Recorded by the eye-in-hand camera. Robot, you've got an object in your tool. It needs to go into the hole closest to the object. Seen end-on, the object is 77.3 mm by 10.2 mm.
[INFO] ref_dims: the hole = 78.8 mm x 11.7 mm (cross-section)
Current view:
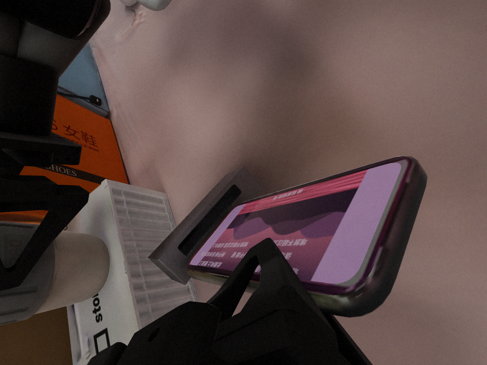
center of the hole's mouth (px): (212, 217)
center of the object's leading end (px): (214, 237)
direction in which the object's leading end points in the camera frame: [-0.51, 0.21, 0.84]
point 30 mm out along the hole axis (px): (227, 214)
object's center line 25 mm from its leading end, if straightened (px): (226, 237)
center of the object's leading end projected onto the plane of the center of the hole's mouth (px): (213, 237)

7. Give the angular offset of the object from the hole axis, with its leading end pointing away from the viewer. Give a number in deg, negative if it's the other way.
-1.1

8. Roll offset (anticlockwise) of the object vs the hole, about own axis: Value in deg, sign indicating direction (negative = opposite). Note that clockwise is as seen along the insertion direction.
+0.3

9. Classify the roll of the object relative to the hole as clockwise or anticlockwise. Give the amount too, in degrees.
0.3° anticlockwise

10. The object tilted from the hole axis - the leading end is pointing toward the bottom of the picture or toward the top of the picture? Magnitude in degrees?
0.9° down

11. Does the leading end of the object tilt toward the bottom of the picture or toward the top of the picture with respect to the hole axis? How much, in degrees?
0.9° down

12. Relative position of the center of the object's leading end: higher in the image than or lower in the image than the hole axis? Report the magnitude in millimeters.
17.9 mm lower

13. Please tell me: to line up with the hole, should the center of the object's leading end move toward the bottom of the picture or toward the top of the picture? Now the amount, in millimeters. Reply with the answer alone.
17.9 mm up
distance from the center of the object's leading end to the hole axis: 17.9 mm
